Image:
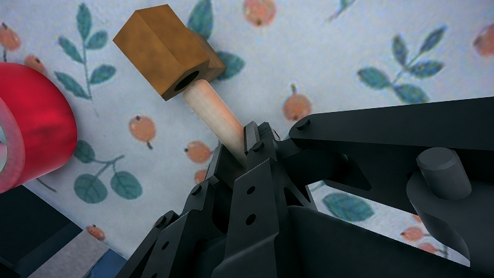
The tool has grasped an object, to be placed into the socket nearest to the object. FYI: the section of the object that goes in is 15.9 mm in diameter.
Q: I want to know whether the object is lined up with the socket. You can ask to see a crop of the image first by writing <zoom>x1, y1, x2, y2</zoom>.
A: <zoom>140, 30, 270, 160</zoom>
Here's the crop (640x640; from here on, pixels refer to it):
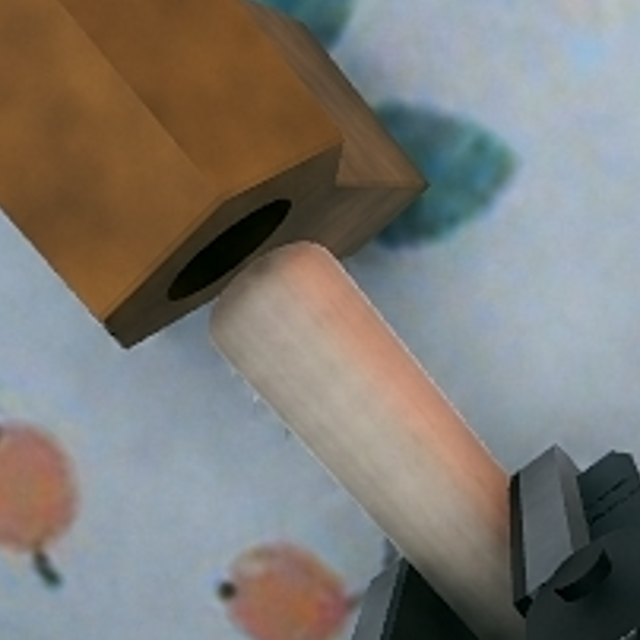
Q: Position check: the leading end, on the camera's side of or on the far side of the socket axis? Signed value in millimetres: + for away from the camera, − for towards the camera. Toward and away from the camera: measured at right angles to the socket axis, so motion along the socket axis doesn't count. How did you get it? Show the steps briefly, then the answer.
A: Leading end at (245, 268), socket at (230, 250)
Gap along the axis ≈ 2.8 mm
Pushed straight in, it lands at (228, 247)
Its miss has a component of 3.6 px towards the camera
Scale that way ≈ 2.12 px/mm
Offset = 3.6 / 2.12 = 1.7 mm
So: -1.7
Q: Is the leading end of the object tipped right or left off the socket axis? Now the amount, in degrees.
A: left, 1°
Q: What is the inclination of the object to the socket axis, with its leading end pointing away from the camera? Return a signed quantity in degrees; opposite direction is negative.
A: -7
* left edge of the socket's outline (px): (168, 300)
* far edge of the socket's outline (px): (240, 263)
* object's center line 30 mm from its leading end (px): (427, 481)
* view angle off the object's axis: 87°
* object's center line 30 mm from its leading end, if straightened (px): (427, 487)
